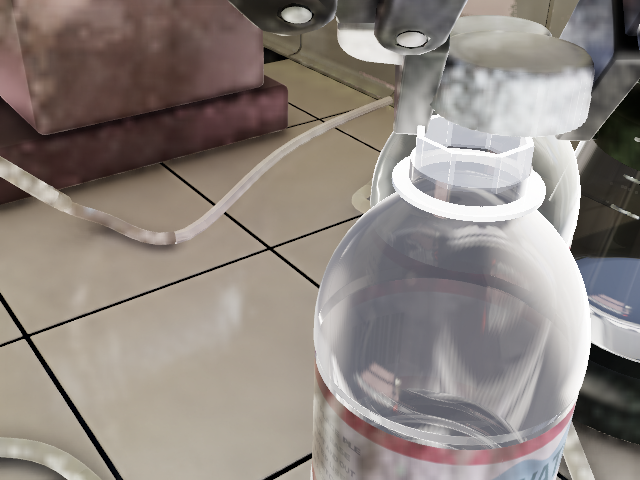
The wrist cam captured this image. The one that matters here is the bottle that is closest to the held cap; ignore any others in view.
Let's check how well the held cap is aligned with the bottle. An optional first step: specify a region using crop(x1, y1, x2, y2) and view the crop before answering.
crop(360, 10, 640, 290)
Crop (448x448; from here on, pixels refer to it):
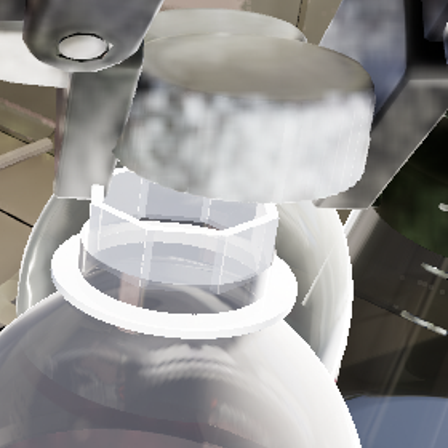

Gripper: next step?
Move the held cap 5.5 mm to the left and 2.8 mm further from the camera. Then push it straight on.
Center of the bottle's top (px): x=183, y=195
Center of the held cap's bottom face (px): x=234, y=156
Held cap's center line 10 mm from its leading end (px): x=247, y=75
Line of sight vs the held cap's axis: 70°
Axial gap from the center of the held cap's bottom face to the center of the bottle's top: 6.9 mm
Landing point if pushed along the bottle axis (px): x=226, y=208
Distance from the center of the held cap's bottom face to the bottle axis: 6.2 mm
